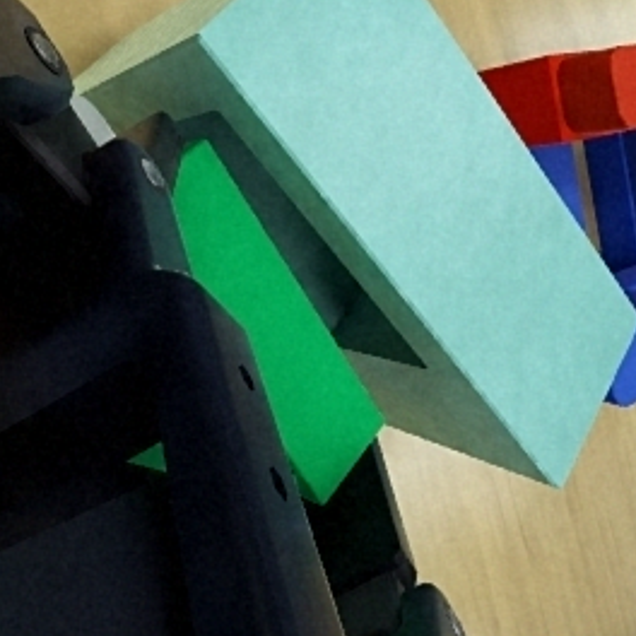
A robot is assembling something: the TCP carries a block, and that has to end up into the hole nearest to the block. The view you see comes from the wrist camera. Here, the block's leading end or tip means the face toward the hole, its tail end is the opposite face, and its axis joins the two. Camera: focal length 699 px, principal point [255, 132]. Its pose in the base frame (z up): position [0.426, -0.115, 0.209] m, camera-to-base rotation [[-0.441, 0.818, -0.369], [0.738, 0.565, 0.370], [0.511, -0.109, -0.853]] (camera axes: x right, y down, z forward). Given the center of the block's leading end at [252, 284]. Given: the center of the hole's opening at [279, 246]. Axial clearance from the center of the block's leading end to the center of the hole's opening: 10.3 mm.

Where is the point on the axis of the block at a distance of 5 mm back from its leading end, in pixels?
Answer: [235, 301]
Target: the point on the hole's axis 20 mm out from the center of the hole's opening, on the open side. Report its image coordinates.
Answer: [216, 322]
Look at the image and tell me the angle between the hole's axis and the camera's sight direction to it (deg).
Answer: 69 deg
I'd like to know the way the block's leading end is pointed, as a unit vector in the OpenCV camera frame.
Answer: [0.66, -0.53, 0.53]
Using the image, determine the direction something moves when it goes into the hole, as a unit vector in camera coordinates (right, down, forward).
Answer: [0.61, -0.65, 0.45]
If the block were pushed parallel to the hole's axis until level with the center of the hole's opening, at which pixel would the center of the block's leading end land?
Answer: [284, 245]
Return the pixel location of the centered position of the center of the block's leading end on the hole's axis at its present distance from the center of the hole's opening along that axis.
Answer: [248, 284]
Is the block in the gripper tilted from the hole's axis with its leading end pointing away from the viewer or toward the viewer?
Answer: Away
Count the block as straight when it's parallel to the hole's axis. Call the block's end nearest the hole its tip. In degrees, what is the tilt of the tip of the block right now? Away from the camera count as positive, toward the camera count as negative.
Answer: +6°
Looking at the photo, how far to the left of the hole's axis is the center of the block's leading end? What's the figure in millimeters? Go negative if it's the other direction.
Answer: -0.7
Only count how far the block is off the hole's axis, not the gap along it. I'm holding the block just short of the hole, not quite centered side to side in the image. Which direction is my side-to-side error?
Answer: Rightward.
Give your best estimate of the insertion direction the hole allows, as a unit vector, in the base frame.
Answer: [-0.97, 0.25, 0.00]
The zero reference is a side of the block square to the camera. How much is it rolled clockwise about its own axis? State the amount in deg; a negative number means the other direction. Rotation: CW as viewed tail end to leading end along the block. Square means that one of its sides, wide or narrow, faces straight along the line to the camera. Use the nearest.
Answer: 24
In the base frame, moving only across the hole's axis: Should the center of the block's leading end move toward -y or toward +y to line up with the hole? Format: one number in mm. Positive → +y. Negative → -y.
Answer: 0.1
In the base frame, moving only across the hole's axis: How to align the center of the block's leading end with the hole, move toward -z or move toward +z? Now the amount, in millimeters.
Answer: -z, 2.0 mm
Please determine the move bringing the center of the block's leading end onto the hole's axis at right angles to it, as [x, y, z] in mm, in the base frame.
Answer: [0.0, 0.1, -2.0]
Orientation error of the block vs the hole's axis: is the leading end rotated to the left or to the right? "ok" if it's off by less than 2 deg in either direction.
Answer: Right
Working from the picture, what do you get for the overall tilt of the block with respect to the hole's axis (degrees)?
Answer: 9 deg
